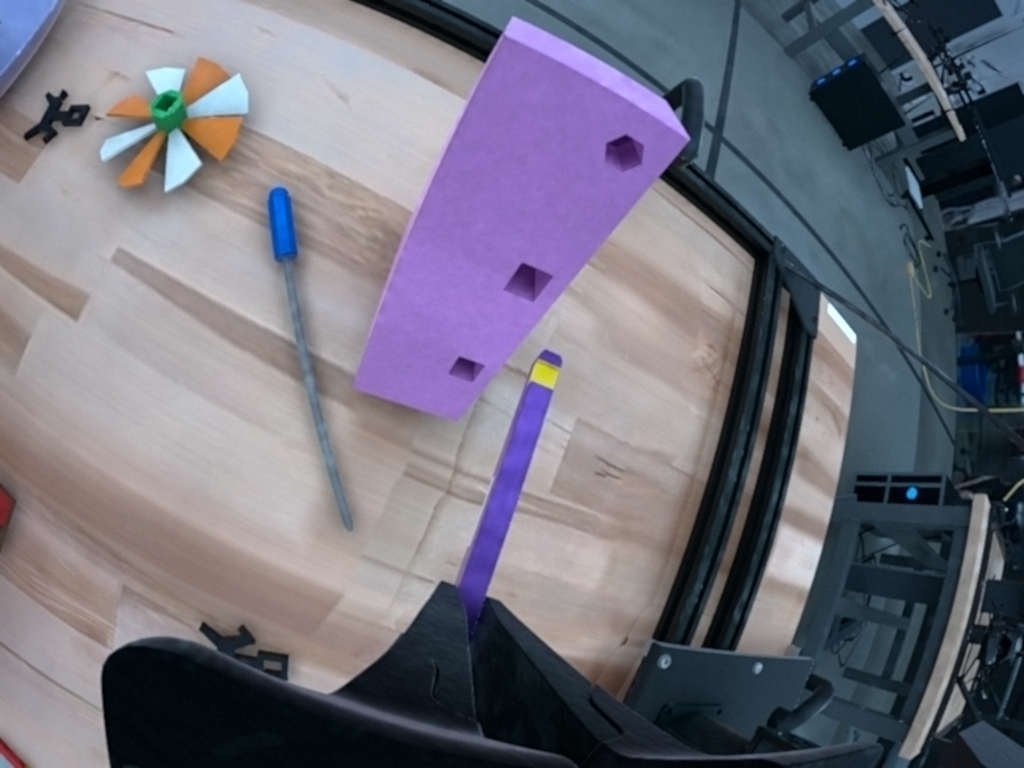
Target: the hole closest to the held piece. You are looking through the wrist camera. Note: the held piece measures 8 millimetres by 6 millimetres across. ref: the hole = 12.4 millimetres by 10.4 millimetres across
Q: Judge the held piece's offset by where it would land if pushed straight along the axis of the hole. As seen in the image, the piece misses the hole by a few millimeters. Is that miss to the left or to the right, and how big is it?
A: To the right, 6.4 mm

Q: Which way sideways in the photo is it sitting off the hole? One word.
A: right

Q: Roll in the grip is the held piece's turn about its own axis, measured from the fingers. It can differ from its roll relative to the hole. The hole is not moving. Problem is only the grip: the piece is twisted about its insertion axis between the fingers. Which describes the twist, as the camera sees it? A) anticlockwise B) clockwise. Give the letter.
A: A

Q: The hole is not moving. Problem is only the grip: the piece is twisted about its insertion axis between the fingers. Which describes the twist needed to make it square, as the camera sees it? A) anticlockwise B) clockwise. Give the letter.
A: B

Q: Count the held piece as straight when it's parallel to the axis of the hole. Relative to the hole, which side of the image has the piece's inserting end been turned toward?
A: Right

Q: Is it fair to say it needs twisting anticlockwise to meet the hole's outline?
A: No

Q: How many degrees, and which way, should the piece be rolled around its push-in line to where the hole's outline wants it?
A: 9° clockwise.

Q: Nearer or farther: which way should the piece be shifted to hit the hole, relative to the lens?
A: Nearer

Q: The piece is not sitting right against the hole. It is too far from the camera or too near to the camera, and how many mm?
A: Too far from the camera, by 1.1 mm.

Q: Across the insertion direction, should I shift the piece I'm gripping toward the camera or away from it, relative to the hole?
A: I should shift it toward the camera.

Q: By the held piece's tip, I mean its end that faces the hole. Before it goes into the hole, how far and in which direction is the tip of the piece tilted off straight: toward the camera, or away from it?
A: 9° toward the camera
